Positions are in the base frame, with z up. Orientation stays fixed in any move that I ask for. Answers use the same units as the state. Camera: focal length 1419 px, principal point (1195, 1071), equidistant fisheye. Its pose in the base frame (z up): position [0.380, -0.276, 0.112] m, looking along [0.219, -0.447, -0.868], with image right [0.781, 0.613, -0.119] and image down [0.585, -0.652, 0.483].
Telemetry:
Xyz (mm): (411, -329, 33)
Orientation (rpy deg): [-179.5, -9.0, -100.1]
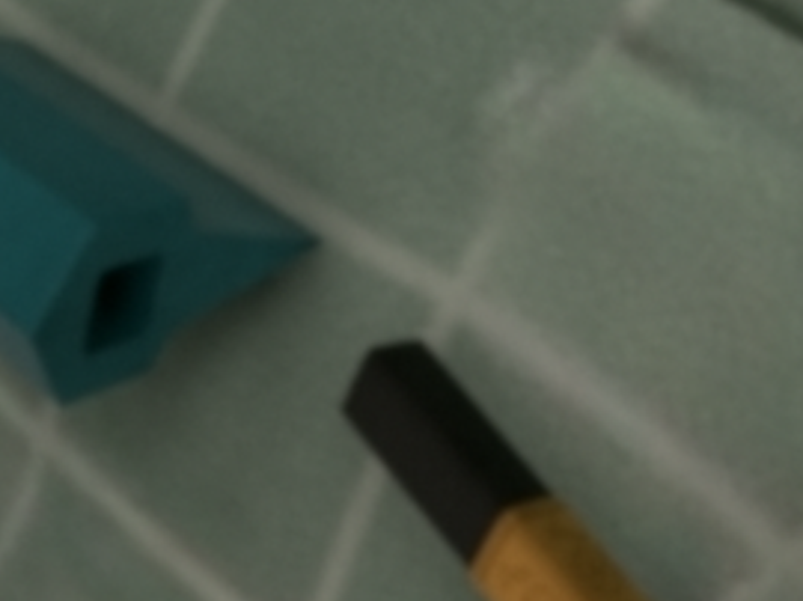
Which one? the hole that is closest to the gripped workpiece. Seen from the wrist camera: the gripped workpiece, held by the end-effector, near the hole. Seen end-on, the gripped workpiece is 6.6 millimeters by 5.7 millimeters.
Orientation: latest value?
[-179.5, -9.0, -100.1]
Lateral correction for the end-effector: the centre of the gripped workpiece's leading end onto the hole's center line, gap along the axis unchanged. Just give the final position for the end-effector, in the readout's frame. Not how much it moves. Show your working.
Now at (411, -329, 33)
Move by (0, -9, -2)
x: 411 + 0 = 411
y: -329 - 9 = -338
z: 33 - 2 = 31
Final answer: (411, -338, 31)
